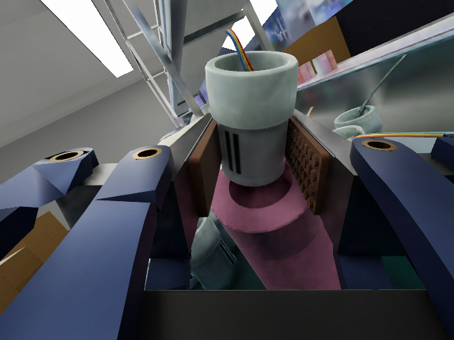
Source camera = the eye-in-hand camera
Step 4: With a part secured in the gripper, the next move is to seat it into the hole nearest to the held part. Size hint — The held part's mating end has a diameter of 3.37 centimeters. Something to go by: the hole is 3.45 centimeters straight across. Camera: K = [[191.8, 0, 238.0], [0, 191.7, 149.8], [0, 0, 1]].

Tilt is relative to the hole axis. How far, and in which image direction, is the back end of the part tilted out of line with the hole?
15° to the right

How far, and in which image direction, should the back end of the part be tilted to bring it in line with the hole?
15° to the left

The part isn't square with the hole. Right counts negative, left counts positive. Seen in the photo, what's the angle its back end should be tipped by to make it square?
15°

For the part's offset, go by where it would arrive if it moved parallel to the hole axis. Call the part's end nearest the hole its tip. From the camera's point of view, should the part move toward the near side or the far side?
Toward the near side.

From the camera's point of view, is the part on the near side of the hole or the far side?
The far side.
